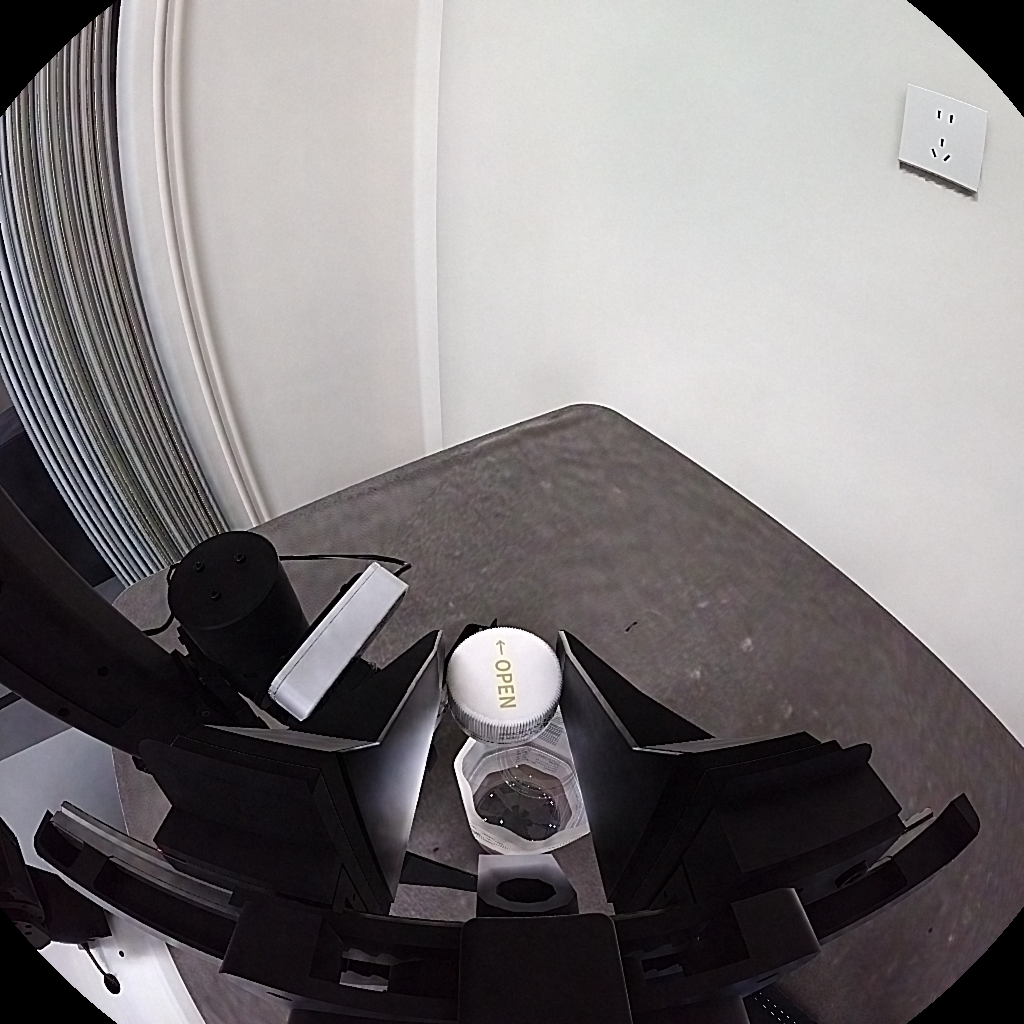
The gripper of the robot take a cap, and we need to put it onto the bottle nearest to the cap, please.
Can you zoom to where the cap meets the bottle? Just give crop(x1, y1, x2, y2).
crop(360, 570, 670, 880)
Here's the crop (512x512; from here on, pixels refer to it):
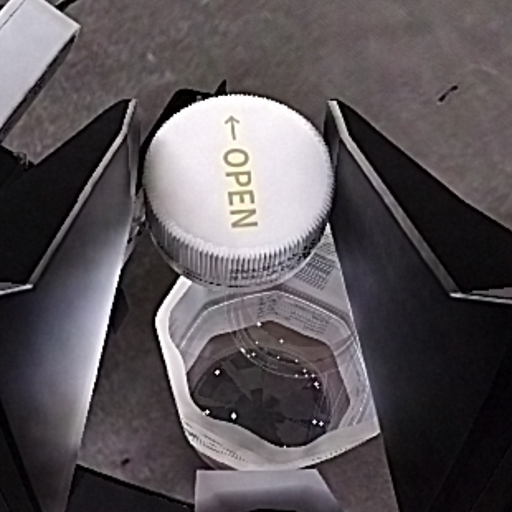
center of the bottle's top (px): (308, 285)
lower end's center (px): (235, 212)
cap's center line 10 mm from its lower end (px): (238, 185)
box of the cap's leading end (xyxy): [147, 139, 323, 293]
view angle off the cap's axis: 26 degrees
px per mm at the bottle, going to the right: 5.4
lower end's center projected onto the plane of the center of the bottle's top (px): (234, 247)
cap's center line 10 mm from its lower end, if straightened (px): (236, 188)

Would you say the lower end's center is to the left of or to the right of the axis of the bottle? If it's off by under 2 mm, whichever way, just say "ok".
left

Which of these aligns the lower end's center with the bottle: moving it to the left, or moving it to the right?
right

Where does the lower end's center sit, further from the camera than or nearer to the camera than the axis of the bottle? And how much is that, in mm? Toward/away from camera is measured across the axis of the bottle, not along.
further, 5.3 mm

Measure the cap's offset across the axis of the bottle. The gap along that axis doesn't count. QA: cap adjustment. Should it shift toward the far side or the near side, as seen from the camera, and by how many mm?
Near side, 5.3 mm

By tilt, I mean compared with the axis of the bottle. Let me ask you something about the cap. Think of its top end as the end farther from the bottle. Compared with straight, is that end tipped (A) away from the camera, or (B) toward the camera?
A
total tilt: 4 degrees
